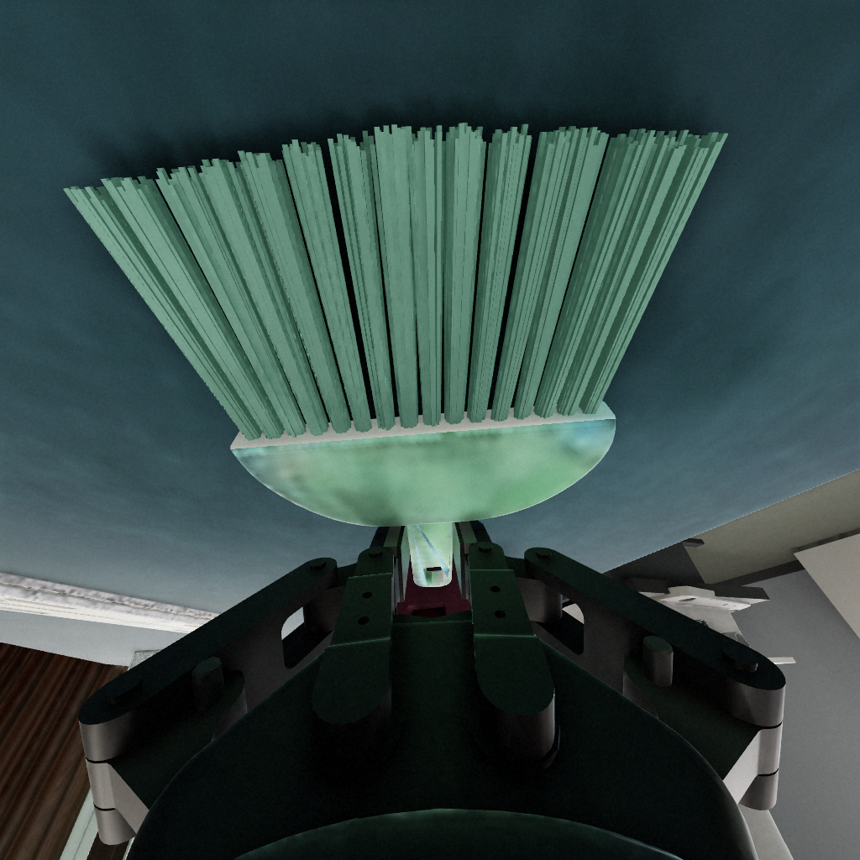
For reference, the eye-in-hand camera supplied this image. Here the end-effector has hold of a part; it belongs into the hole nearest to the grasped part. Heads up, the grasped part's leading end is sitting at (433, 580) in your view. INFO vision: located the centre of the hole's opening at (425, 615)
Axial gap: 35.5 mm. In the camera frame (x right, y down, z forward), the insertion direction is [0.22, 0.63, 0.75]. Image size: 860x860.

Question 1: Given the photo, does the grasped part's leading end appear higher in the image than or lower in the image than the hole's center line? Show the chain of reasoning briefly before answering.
Leading end at (433, 580), hole at (425, 615)
Gap along the axis ≈ 35.5 mm
Pushed straight in, it lands at (444, 594)
Its miss has a component of 20.6 px toward the top of the picture
Scale that way ≈ 1.67 px/mm
Offset = 20.6 / 1.67 = 12.3 mm
=> higher

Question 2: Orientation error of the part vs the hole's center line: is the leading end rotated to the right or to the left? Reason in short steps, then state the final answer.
Leading end at (433, 580)
50 mm back along its center line: (431, 537)
If it were straight, that would be at (411, 552)
The difference has a component of 18.8 px to the right
At about 2.01 px/mm, that's 18.8 / 2.01 = 9.4 mm
Its tail end leans asin(9.4 / 50) = 11° that way, so its leading end points to the left
=> left

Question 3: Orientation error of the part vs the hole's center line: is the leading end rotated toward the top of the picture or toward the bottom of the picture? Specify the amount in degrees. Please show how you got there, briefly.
Leading end at (433, 580)
50 mm back along its center line: (431, 537)
If it were straight, that would be at (411, 552)
The difference has a component of 14.0 px toward the top of the picture
At about 2.07 px/mm, that's 14.0 / 2.07 = 6.8 mm
Its tail end leans asin(6.8 / 50) = 8° that way, so its leading end points toward the bottom of the picture
=> 8 degrees down

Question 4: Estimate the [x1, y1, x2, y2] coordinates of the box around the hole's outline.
[406, 601, 446, 629]

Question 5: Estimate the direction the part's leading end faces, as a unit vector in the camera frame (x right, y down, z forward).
[0.03, 0.74, 0.67]

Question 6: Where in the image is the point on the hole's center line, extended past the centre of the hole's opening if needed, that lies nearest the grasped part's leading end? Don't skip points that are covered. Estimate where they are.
(412, 604)

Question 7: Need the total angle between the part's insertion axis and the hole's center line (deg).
13
